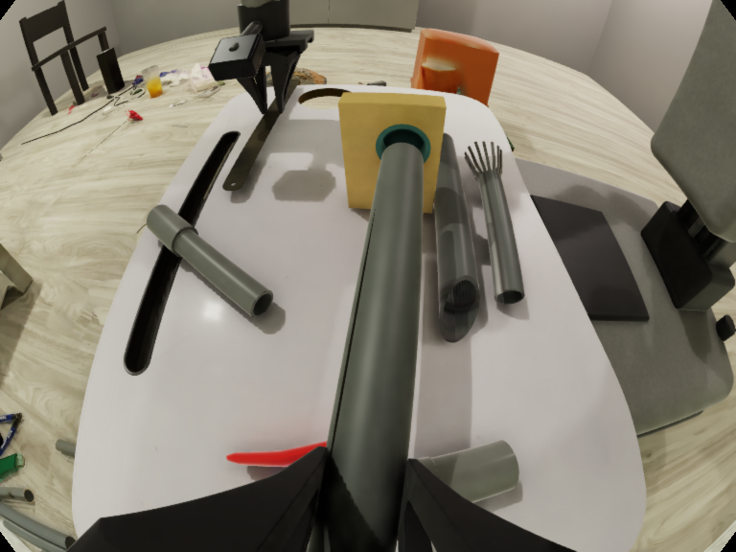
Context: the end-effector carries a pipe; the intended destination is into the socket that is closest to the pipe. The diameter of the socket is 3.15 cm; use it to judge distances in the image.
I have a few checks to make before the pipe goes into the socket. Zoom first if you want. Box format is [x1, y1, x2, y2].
[270, 70, 490, 290]
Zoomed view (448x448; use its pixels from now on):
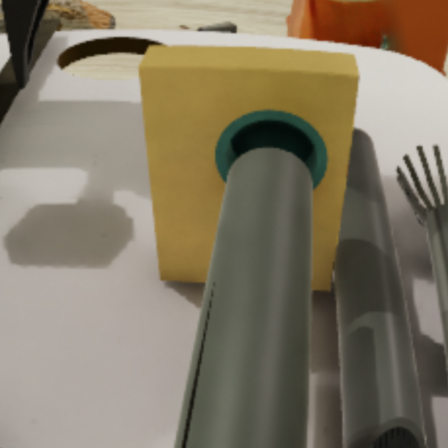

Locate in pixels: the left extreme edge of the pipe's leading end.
(227, 180)

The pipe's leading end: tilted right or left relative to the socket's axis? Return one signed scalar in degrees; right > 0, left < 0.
1

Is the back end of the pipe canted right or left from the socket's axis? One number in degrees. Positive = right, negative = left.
-1

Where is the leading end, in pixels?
(269, 183)

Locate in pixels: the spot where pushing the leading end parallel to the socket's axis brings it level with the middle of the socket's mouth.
(271, 155)

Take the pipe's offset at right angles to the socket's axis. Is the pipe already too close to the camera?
Yes

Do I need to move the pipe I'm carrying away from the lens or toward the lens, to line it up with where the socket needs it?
I need to move it away from the lens.

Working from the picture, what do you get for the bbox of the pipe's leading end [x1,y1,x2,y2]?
[227, 147, 312, 217]

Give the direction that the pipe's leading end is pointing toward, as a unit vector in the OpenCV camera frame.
[0.13, -0.79, 0.59]

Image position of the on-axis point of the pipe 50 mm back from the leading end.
(259, 281)

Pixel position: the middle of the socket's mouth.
(271, 159)

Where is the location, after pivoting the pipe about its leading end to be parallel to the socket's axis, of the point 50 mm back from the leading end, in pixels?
(262, 284)

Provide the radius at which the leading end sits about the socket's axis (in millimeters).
2 mm
